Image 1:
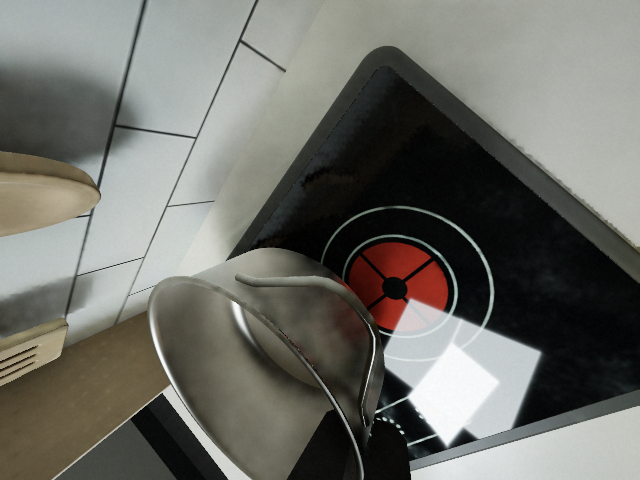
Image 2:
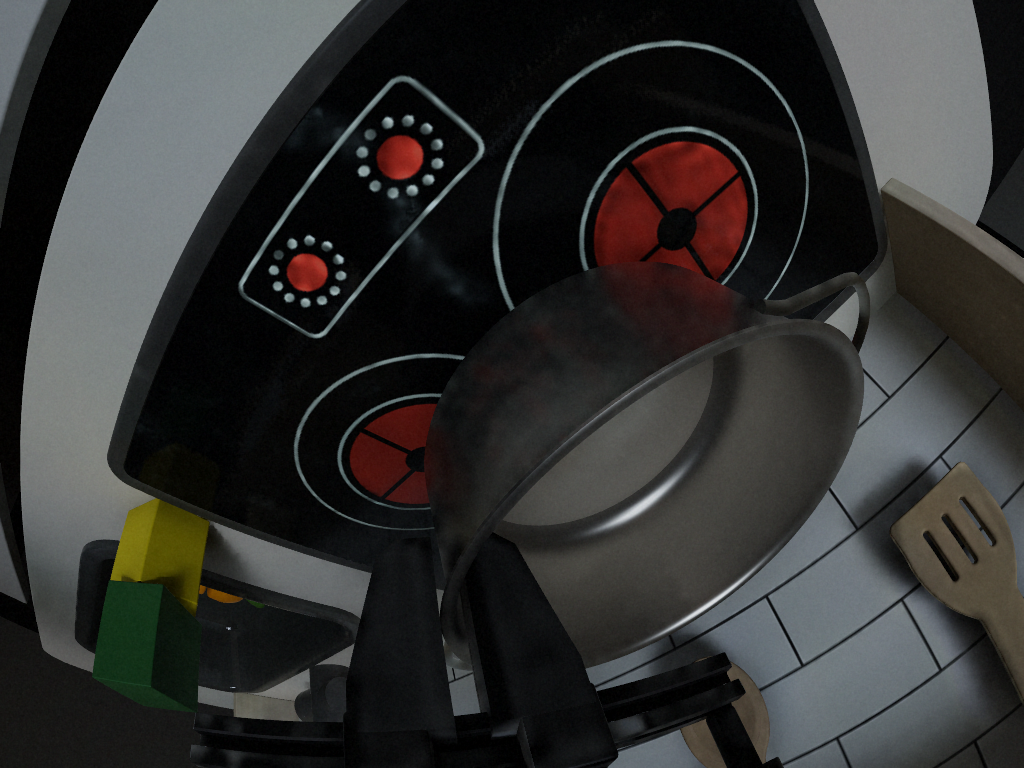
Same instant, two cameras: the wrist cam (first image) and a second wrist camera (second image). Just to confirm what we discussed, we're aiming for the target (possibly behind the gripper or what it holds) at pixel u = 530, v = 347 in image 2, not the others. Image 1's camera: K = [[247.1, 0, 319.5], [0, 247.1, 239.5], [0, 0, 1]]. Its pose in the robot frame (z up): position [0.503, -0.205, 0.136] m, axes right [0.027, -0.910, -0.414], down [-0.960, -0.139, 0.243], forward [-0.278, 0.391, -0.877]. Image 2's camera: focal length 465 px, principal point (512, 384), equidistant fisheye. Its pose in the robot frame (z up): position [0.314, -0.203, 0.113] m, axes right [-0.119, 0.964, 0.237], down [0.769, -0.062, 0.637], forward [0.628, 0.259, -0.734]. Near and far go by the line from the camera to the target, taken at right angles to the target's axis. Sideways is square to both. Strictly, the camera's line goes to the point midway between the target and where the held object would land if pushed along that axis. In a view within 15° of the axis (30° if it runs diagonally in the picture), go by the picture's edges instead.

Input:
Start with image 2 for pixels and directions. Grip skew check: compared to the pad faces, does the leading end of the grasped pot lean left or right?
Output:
left

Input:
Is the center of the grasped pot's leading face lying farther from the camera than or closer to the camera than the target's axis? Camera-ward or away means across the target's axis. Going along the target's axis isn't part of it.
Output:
farther

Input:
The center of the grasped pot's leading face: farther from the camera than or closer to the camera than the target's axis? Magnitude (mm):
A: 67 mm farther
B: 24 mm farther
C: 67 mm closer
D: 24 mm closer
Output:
B

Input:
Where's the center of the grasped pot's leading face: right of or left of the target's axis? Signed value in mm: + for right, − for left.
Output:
8

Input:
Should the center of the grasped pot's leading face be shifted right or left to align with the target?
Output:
left

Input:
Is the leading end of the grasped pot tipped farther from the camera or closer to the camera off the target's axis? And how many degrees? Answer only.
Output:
farther, 3°
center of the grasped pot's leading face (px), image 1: (298, 327)
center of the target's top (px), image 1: (337, 341)
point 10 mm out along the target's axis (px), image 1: (331, 351)
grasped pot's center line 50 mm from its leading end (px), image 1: (236, 397)
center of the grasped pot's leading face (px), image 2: (596, 423)
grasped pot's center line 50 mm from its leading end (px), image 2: (687, 544)
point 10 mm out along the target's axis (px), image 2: (539, 367)
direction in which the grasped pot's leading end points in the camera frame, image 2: [-0.33, -0.54, 0.78]
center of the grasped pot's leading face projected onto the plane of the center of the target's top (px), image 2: (576, 386)
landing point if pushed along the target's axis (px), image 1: (311, 312)

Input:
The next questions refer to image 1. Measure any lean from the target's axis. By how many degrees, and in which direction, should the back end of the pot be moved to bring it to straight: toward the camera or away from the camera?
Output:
8°, toward the camera

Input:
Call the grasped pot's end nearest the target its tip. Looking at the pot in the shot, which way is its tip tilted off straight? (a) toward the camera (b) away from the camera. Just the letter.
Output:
a

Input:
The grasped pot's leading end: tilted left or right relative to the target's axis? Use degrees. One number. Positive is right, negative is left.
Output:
1
